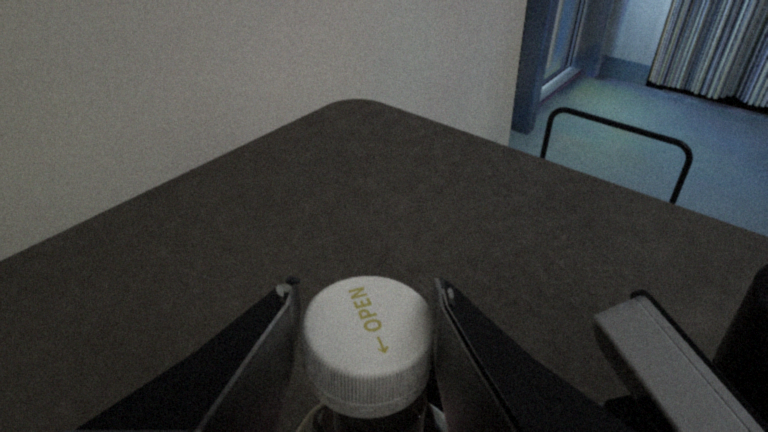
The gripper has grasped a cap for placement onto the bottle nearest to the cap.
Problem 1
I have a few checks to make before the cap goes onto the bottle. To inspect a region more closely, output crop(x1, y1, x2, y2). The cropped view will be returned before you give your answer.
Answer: crop(250, 192, 490, 432)
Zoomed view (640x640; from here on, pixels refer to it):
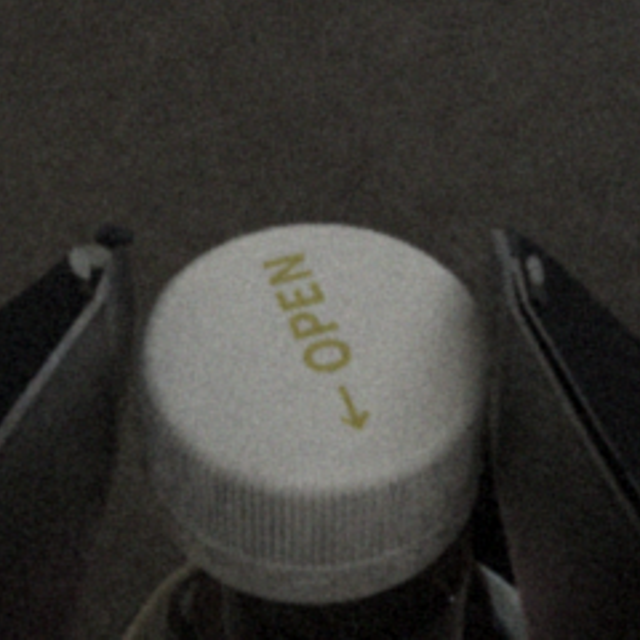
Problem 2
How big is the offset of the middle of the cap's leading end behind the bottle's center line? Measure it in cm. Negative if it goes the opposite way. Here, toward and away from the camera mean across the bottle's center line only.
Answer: -0.22
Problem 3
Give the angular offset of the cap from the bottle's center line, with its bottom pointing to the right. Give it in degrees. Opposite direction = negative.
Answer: 0
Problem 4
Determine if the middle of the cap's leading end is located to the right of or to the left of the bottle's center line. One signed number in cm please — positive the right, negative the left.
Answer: -0.32
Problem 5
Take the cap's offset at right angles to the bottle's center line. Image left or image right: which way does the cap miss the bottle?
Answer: Image left
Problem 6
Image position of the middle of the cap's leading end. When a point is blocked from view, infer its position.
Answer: (314, 454)
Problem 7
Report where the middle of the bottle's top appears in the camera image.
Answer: (347, 532)
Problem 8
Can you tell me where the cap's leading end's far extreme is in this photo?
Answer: (318, 329)
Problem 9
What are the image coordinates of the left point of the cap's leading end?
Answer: (147, 451)
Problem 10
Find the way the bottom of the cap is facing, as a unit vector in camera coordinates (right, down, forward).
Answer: [-0.02, 0.80, 0.60]
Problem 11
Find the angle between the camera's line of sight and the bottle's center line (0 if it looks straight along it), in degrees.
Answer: 35
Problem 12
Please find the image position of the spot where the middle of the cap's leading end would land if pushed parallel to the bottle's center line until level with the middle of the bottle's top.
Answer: (312, 551)
